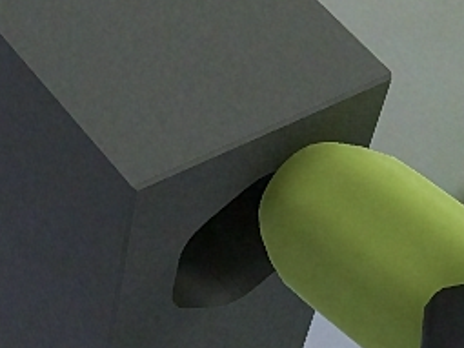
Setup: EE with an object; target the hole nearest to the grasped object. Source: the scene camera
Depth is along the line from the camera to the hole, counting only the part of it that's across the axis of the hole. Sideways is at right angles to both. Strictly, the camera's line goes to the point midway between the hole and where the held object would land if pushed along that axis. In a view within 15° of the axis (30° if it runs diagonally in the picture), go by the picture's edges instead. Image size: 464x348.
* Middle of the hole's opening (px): (250, 240)
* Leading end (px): (296, 187)
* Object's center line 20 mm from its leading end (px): (410, 275)
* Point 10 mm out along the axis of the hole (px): (297, 293)
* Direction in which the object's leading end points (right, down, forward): [-0.63, -0.56, 0.53]
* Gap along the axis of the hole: 1.0 mm
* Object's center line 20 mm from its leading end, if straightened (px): (397, 296)
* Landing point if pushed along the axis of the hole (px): (291, 182)
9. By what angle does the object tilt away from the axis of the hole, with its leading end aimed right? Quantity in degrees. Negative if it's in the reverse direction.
-8.1
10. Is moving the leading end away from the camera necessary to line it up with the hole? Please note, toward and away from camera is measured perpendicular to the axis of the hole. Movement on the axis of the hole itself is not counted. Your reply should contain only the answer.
Yes
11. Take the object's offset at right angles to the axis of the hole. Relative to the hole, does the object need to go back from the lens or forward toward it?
Back from the lens, 4.5 mm.
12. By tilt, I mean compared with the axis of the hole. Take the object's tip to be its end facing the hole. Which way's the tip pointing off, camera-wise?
Away from the camera.
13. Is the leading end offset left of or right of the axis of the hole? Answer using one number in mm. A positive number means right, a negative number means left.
8.8
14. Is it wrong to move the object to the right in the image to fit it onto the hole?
Yes
